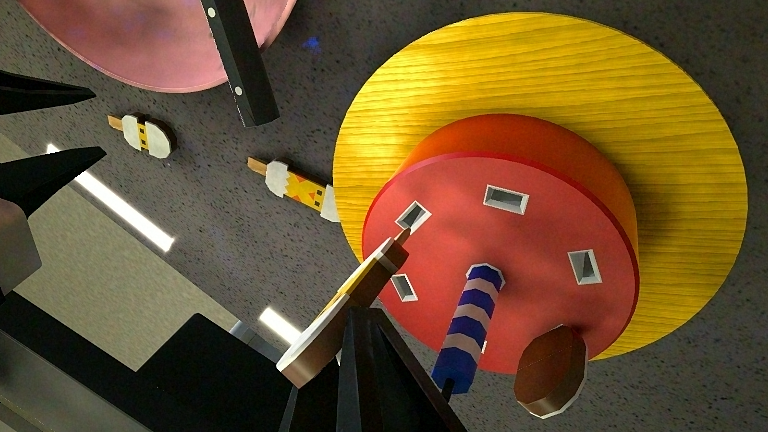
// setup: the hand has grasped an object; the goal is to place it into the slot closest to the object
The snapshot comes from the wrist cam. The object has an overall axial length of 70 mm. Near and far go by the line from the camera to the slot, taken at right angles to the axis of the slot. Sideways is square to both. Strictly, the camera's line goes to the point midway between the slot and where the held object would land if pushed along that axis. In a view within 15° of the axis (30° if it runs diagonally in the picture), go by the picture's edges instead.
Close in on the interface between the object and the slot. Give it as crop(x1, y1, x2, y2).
crop(350, 180, 500, 330)
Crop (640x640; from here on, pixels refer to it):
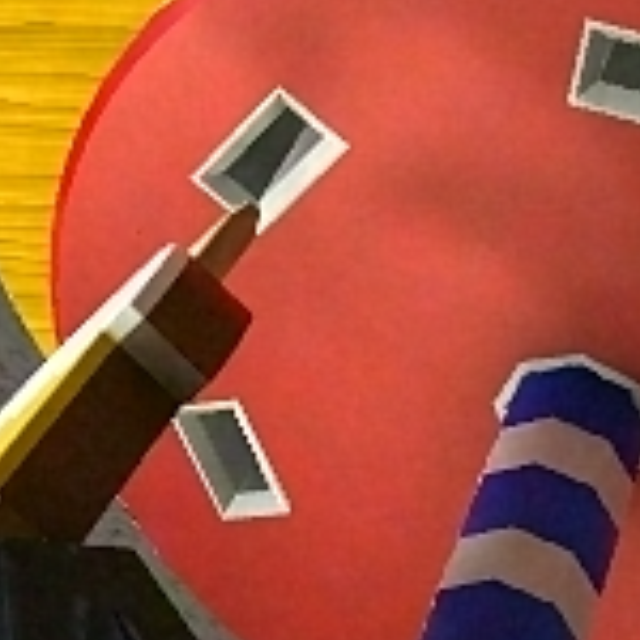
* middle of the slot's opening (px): (268,162)
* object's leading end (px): (230,229)
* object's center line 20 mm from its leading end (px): (130,357)
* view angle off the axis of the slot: 38°
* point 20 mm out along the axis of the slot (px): (187,291)
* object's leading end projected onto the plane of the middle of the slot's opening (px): (272,163)
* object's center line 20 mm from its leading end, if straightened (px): (141,372)
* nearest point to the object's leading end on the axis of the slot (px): (226,229)

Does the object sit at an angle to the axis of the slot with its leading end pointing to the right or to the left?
right

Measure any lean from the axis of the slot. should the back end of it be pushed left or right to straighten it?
right
